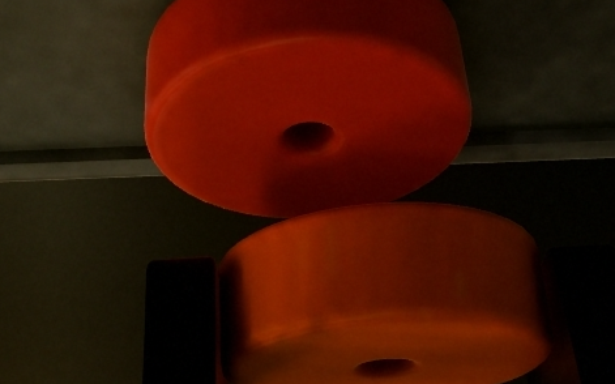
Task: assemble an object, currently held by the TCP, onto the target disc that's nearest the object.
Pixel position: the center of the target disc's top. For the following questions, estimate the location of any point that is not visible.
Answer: (308, 142)

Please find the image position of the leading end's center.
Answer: (376, 260)

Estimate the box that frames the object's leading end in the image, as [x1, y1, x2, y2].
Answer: [218, 198, 535, 309]

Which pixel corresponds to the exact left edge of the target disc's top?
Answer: (145, 153)

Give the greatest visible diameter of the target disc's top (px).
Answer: 329

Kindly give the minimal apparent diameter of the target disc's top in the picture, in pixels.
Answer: 181

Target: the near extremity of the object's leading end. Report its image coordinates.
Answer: (375, 199)

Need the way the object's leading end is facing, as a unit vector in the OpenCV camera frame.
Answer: [-0.05, -0.86, 0.50]

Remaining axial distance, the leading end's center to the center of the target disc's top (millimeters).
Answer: 8 mm

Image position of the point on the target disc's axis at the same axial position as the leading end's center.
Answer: (312, 210)

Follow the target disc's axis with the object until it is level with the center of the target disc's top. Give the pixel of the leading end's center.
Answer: (370, 195)

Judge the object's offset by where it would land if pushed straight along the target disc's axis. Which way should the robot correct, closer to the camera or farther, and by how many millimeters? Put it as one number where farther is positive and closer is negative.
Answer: -12 mm

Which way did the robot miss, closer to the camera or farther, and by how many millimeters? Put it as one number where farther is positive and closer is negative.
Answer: +12 mm

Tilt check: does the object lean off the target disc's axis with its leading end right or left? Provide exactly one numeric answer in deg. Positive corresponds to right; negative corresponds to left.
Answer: 0

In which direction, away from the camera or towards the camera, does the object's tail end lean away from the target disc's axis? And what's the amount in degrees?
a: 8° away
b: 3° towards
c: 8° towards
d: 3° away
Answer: a

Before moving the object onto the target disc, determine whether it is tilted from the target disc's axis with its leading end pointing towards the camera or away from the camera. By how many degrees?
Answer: 8° towards

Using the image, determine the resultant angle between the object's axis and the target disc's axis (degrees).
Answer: 8
